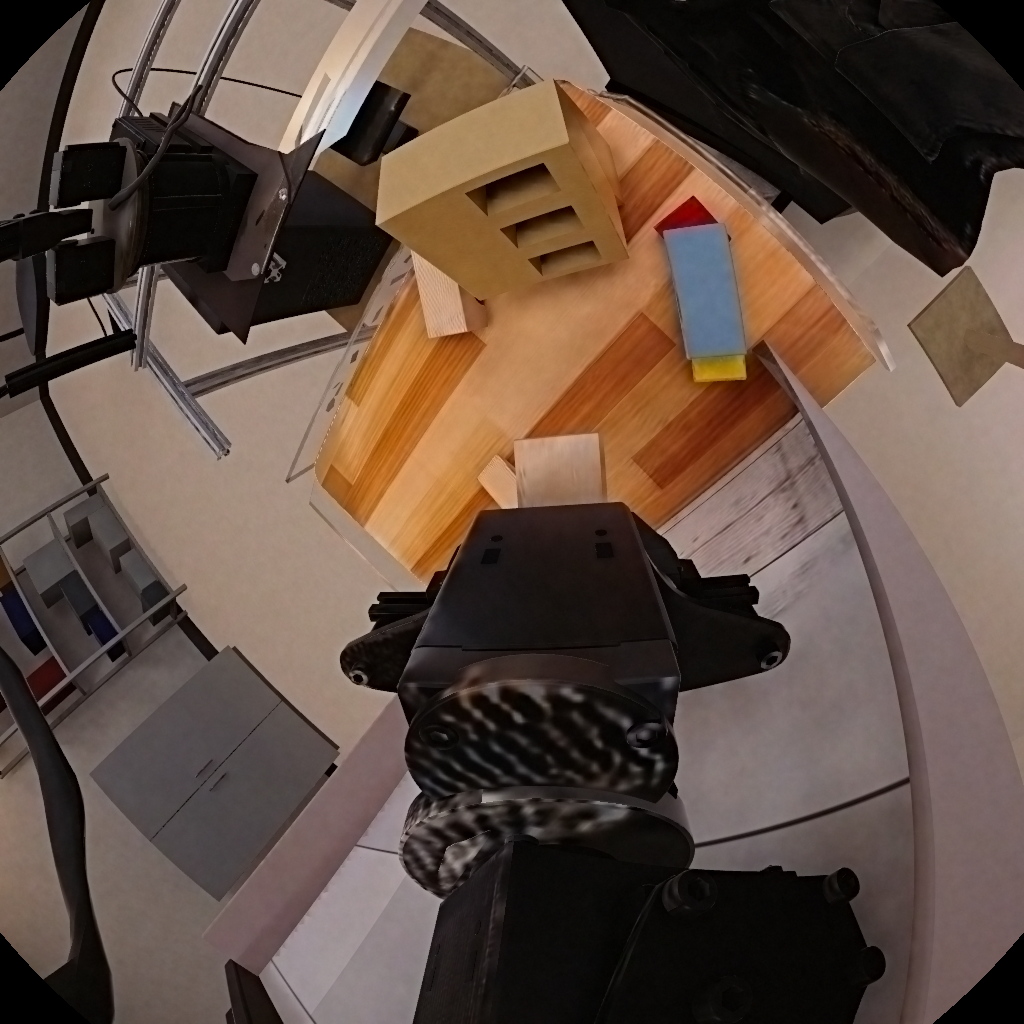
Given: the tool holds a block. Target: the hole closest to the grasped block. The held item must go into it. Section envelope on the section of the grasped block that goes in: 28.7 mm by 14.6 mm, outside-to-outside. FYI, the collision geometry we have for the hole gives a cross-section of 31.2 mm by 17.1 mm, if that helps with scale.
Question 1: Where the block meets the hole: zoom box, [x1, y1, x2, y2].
[300, 120, 720, 540]
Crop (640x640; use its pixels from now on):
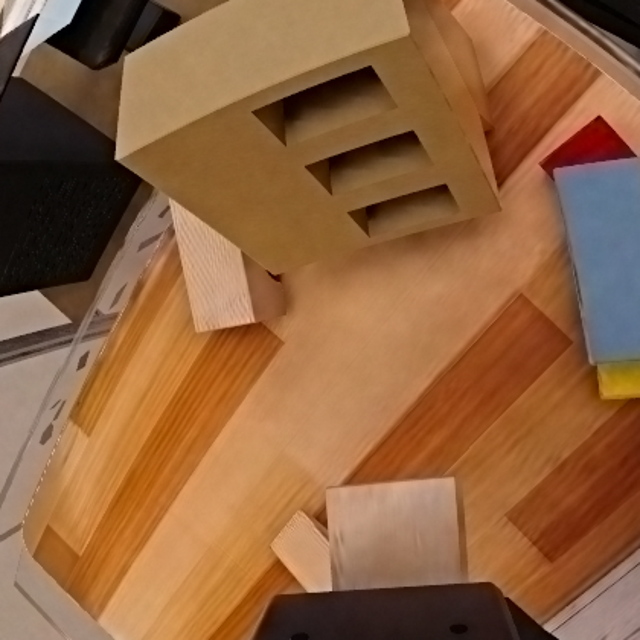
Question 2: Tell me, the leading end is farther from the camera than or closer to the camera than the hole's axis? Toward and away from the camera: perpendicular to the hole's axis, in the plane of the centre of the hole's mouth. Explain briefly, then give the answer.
Leading end at (395, 482), hole at (370, 164)
Gap along the axis ≈ 90.4 mm
Pushed straight in, it lands at (358, 159)
Its miss has a component of 6.1 px closer to the camera
Scale that way ≈ 2.21 px/mm
Offset = 6.1 / 2.21 = 2.8 mm
So: closer
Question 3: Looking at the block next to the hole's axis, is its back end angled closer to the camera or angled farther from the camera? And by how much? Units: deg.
7° farther
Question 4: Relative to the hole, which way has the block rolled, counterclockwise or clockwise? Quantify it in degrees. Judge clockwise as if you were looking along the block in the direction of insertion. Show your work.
Across its leading end, its midline runs from (334, 488) to (458, 476)
Matched to the hole, that would run from (337, 488) to (457, 476)
So it's rolled about 8° clockwise
So: 8° clockwise
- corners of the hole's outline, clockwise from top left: (303, 166), (413, 129), (434, 165), (332, 196)
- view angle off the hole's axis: 51°
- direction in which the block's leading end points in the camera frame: [-0.07, -0.99, -0.07]
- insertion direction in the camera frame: [-0.08, -1.00, 0.06]
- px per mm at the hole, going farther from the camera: 2.2
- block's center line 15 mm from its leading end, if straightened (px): (401, 548)
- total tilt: 7°
